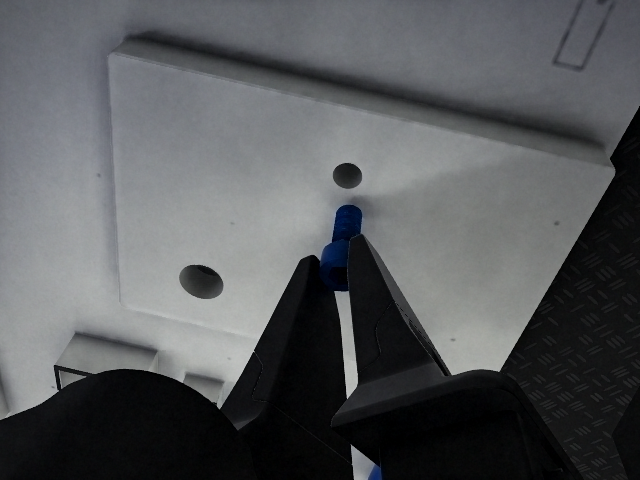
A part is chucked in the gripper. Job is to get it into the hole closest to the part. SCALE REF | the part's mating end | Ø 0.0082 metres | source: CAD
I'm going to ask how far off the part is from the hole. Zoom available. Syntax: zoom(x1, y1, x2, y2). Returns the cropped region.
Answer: zoom(260, 90, 440, 270)
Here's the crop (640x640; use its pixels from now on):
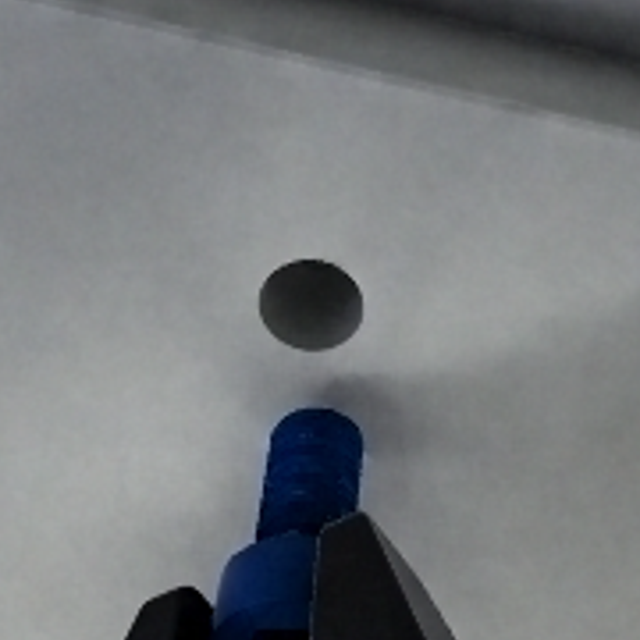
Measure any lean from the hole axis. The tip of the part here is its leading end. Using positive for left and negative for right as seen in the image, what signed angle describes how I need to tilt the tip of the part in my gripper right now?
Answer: -2°
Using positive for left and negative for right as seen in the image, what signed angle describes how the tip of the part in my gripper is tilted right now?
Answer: 2°
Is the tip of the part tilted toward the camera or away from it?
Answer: toward
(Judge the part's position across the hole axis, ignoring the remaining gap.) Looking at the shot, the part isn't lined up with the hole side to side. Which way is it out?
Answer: Right
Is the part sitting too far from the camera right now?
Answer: Yes
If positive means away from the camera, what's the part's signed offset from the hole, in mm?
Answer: +10.9 mm
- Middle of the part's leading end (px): (317,440)
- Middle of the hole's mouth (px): (310,306)
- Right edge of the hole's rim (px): (362,316)
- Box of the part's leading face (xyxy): [270, 403, 363, 476]
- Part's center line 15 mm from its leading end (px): (303,550)
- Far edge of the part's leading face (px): (310,476)
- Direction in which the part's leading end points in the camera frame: [0.12, -0.65, 0.75]
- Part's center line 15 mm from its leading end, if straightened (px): (299,542)
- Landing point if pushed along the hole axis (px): (322,414)
